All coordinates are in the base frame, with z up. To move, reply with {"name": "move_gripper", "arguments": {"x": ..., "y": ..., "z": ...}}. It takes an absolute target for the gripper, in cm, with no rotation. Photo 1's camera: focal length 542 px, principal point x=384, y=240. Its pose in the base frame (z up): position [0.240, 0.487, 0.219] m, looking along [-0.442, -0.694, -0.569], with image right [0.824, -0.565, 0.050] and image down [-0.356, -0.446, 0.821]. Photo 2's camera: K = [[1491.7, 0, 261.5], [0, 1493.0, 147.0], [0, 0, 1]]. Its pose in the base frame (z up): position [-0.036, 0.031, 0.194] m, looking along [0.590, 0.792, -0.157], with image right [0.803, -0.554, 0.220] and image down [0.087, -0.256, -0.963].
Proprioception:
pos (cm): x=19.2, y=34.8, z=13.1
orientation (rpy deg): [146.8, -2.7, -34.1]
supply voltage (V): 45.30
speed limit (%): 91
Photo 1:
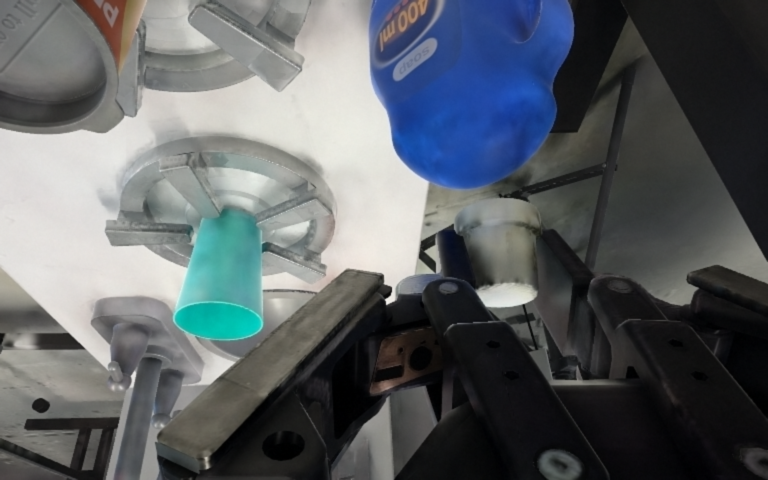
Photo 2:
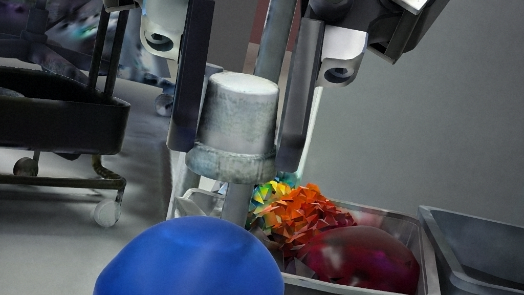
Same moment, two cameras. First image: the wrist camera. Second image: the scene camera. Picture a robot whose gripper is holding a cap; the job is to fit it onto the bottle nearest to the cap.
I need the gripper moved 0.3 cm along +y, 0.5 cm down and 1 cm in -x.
{"name": "move_gripper", "arguments": {"x": 18.2, "y": 35.1, "z": 12.6}}

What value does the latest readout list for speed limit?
91%
